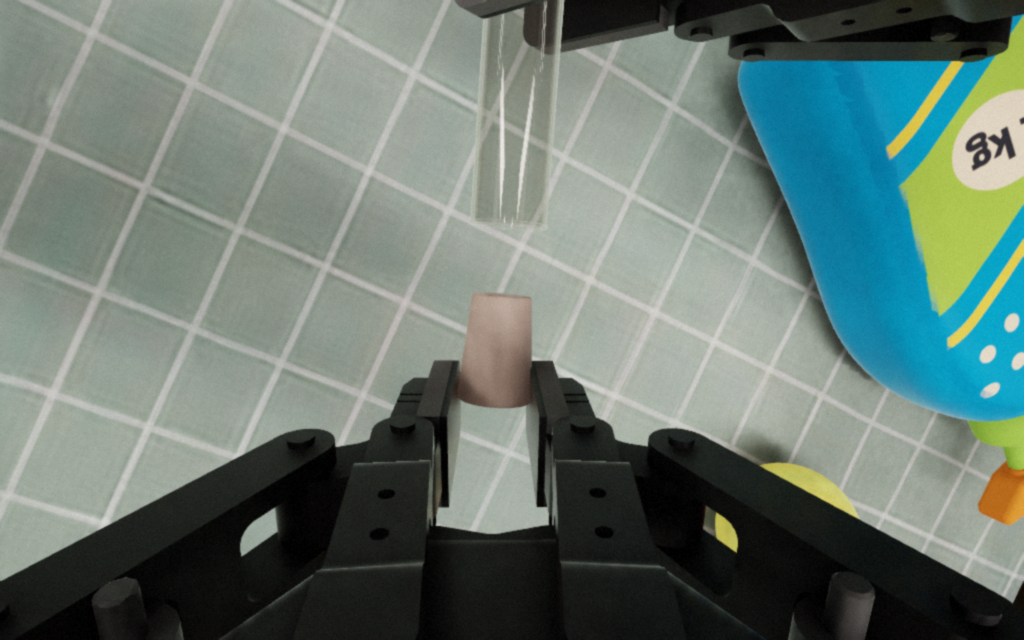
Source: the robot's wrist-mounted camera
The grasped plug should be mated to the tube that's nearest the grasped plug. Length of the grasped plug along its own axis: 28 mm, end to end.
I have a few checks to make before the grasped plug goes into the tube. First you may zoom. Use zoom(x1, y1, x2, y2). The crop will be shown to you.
zoom(390, 150, 640, 400)
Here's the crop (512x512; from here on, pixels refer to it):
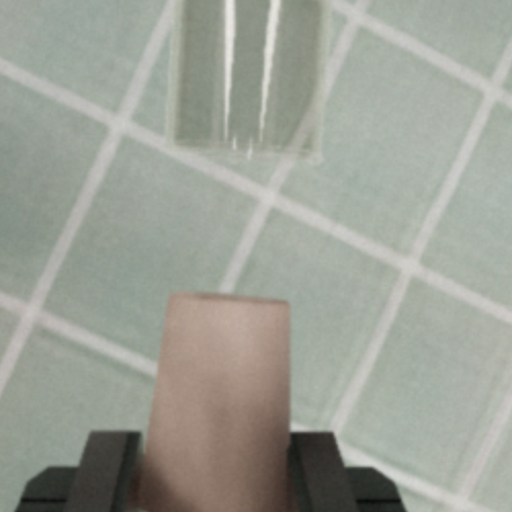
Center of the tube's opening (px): (242, 159)
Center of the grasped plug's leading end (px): (229, 296)
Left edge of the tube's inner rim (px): (172, 153)
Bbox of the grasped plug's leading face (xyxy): [168, 291, 291, 302]
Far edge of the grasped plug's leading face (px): (230, 293)
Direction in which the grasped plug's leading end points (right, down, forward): [0.08, -0.99, -0.09]
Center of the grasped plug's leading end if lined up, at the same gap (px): (232, 298)
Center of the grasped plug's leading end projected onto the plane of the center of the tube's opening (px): (239, 160)

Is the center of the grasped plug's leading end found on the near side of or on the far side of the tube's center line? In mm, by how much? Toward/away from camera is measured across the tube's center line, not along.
Hard to tell from this view: probably between 0.0 mm and 19.0 mm to the far side. I'd look again from closer, or from another side.
